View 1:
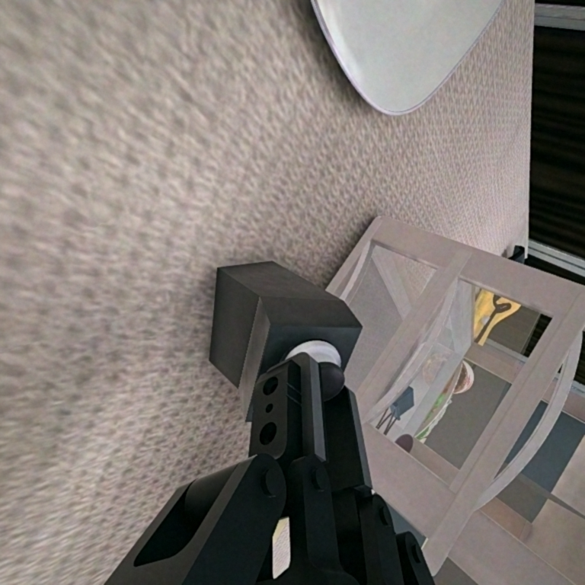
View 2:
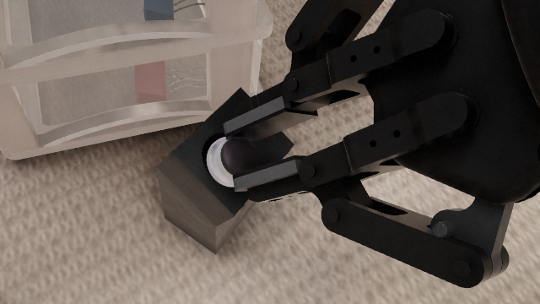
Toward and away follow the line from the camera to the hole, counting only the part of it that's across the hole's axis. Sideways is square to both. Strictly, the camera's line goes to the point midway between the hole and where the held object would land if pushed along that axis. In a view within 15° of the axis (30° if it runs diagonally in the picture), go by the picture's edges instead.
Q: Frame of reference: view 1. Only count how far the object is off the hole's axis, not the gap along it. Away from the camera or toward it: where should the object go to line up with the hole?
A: Away from it

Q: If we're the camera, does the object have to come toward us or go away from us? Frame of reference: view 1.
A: away from us

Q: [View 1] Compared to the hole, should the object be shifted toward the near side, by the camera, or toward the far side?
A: Toward the far side, 4 mm.

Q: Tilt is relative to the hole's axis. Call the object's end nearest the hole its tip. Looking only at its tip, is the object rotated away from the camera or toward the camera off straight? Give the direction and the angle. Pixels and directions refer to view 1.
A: Away from the camera, 3.8°

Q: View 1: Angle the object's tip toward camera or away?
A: toward

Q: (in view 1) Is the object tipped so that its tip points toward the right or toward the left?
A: Its tip points toward the right.
